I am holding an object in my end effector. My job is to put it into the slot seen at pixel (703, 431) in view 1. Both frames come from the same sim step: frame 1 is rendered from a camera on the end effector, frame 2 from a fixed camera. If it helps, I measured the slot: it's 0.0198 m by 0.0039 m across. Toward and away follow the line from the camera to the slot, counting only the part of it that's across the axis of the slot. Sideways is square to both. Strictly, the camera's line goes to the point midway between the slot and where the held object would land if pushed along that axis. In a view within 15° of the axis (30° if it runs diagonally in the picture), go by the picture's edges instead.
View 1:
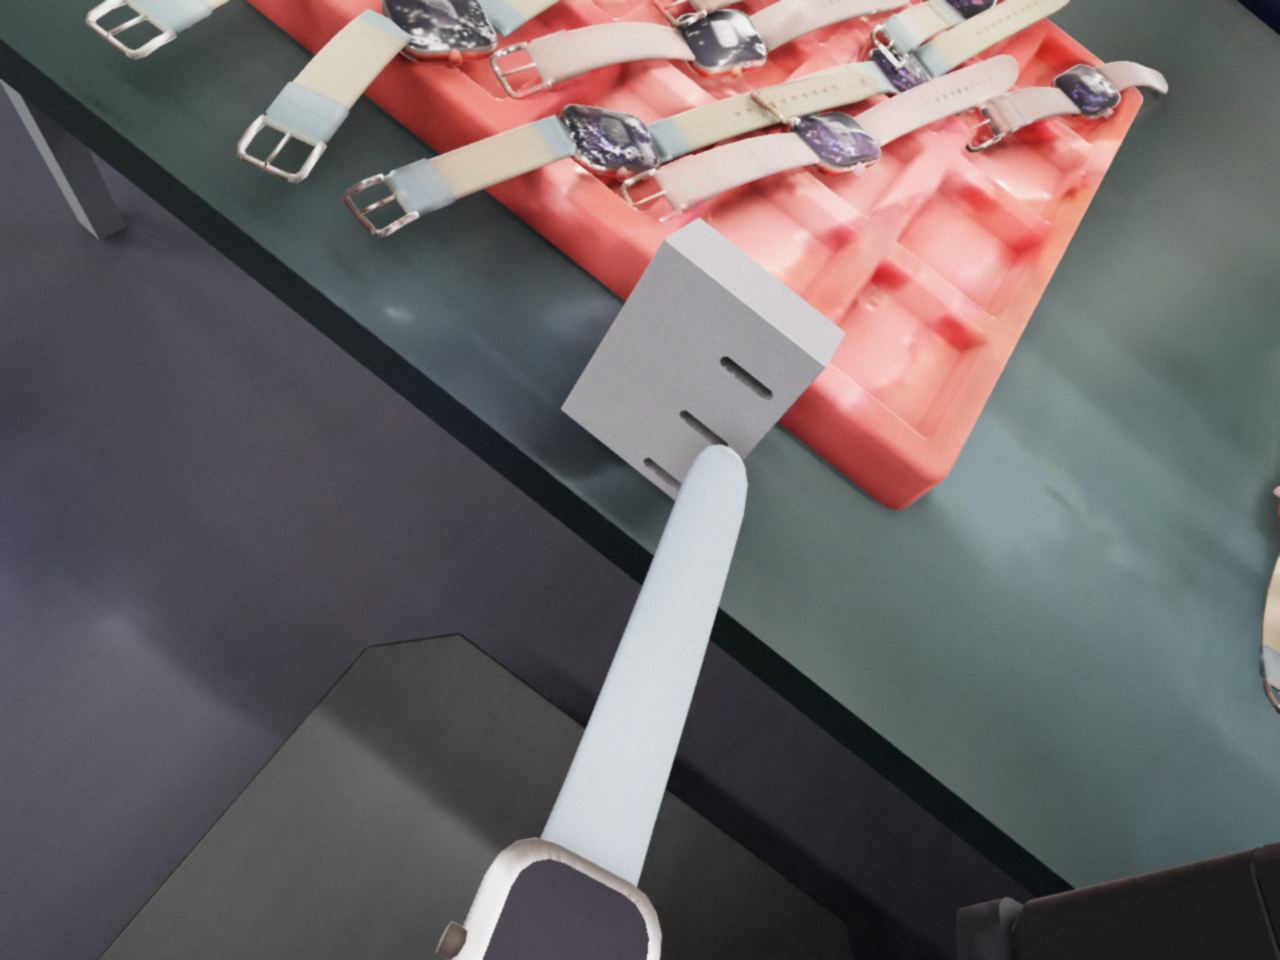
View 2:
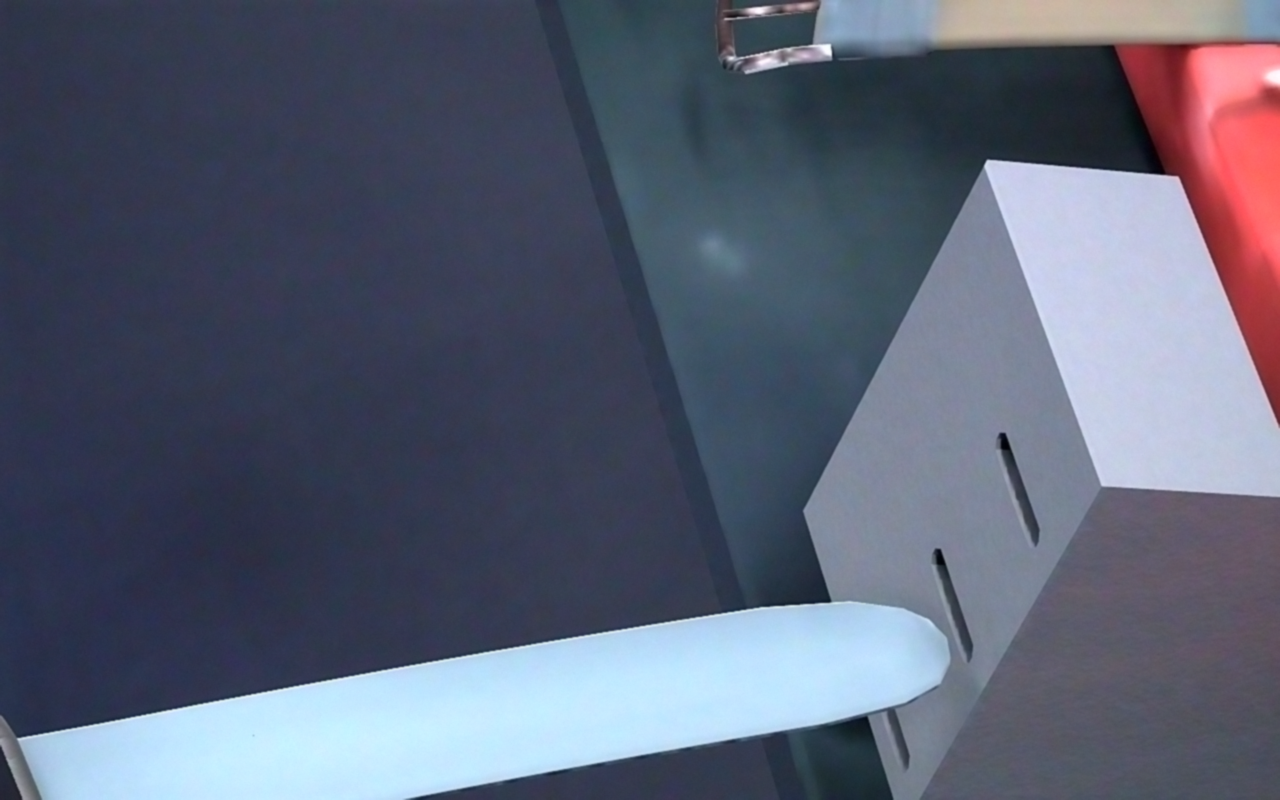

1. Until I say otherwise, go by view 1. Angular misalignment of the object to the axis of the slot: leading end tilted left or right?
left

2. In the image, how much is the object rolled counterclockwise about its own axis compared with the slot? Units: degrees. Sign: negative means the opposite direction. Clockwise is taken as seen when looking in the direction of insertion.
1

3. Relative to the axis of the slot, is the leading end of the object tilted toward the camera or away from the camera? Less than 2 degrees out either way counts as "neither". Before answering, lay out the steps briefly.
Leading end at (728, 450)
50 mm back along its center line: (693, 561)
If it were straight, that would be at (671, 534)
The difference has a component of 11.2 px away from the camera
At about 2.85 px/mm, that's 11.2 / 2.85 = 3.9 mm
Its rear end leans asin(3.9 / 50) = 4° that way, so its leading end points toward the camera
Final answer: toward

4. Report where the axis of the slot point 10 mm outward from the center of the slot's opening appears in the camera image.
(693, 444)

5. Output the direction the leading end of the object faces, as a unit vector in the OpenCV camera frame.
[0.28, -0.62, 0.73]

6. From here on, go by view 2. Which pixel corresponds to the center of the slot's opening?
(951, 605)

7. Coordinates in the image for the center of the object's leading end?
(943, 643)

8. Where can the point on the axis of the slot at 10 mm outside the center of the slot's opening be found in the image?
(886, 602)

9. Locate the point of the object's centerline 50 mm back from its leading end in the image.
(618, 697)

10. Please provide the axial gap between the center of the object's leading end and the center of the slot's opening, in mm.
5.5 mm

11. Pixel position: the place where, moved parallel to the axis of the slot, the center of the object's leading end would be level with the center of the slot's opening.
(979, 644)

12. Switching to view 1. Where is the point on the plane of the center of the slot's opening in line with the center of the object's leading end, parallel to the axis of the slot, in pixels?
(733, 442)

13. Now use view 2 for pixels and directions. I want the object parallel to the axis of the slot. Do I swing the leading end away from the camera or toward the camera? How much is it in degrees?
toward, 4 degrees
